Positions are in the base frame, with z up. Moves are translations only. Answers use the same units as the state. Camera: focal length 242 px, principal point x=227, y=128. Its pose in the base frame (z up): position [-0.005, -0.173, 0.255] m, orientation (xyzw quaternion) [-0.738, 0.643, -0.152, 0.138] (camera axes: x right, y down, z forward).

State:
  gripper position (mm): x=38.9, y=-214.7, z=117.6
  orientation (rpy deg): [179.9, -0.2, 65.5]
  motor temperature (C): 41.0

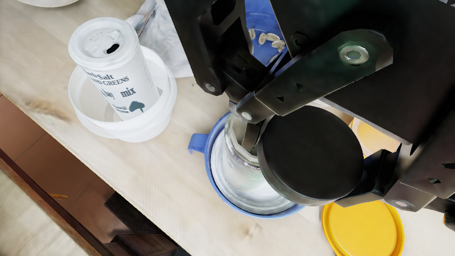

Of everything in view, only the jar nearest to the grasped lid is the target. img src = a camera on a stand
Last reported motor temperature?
41.0 C
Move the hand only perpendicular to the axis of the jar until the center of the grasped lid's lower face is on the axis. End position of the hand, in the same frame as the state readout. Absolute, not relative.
x=59.6, y=-195.7, z=117.6
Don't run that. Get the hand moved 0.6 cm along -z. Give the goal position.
x=38.9, y=-214.7, z=111.6
